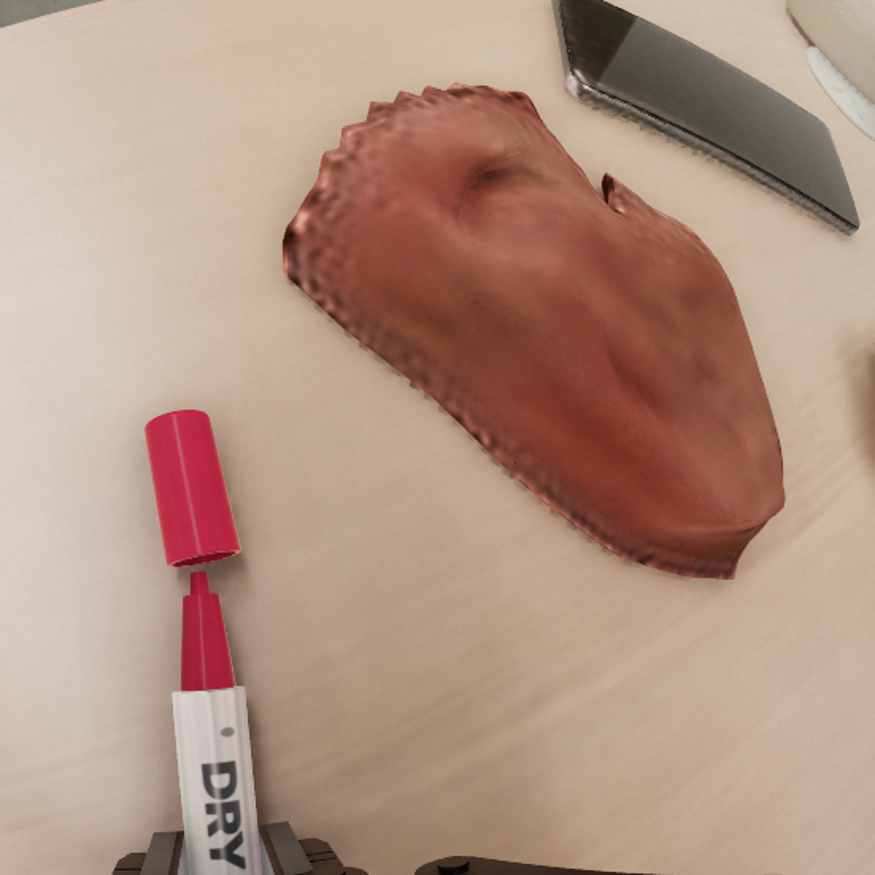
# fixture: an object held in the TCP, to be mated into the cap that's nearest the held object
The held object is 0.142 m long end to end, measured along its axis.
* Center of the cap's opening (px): (204,559)
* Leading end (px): (198,572)
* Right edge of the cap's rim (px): (236,552)
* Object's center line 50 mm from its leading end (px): (218,799)
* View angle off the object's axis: 82°
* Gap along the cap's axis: 0.26 cm
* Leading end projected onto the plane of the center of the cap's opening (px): (196,560)

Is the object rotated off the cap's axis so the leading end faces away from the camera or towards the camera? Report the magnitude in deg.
Away, 2°

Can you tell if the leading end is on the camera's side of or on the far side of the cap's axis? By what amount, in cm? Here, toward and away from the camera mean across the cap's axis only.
Hard to tell from this view: somewhere between 0.60 cm to the camera's side and 0.70 cm to the far side. A closer look or another angle would help.

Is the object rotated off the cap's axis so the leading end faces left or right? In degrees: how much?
Right, 7°

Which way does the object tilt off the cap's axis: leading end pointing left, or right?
Right
